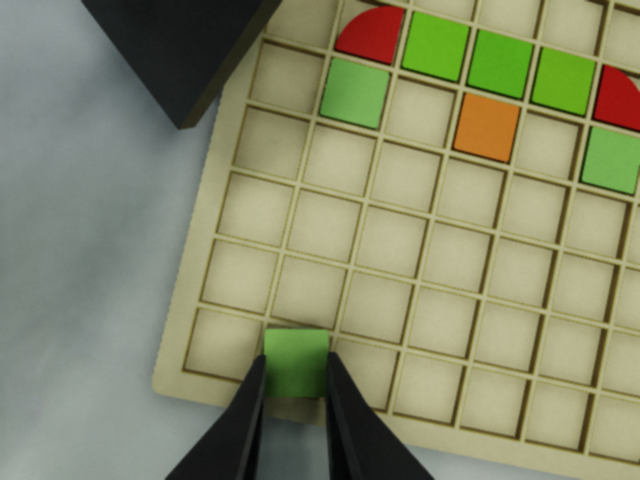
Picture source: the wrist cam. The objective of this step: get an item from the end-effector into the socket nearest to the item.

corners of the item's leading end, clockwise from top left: (265, 328), (328, 329), (327, 395), (262, 394)
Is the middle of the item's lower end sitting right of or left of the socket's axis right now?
right
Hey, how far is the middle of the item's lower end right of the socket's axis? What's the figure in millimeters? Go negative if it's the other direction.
1.1
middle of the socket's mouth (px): (293, 361)
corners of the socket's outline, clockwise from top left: (268, 323), (332, 337), (318, 399), (254, 386)
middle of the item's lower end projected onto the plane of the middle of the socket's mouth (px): (296, 356)
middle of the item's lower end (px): (296, 361)
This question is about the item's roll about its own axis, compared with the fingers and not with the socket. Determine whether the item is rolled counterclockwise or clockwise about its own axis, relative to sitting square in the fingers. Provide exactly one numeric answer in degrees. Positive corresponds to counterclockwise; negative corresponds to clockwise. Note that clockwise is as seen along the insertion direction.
1
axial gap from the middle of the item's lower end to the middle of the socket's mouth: 6.1 mm
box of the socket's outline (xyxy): [254, 323, 332, 399]
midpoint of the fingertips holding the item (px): (296, 364)
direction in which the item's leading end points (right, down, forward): [-0.02, 0.19, 0.98]
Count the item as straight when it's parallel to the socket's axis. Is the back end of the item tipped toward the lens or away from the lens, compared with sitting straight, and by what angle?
Toward the lens, 10°
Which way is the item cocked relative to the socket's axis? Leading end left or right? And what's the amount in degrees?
3° right
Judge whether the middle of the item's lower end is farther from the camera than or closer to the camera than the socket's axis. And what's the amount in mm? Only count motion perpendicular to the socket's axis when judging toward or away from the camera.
1.8 mm closer
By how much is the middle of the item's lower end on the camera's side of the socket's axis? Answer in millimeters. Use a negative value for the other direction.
1.8
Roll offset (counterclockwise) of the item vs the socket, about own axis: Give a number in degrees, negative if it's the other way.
12
